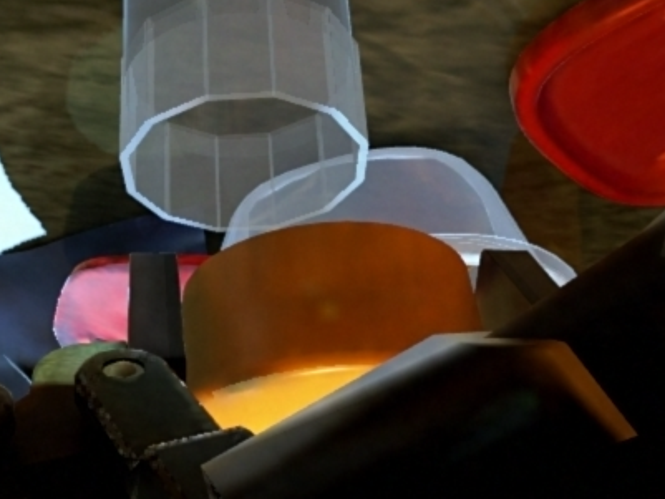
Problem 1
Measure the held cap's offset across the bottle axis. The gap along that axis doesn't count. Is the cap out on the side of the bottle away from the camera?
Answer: Yes
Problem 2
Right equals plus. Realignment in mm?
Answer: -11.5 mm
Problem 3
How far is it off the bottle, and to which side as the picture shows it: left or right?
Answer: 11.5 mm to the right
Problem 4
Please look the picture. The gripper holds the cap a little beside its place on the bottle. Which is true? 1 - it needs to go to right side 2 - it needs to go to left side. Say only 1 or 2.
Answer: 2
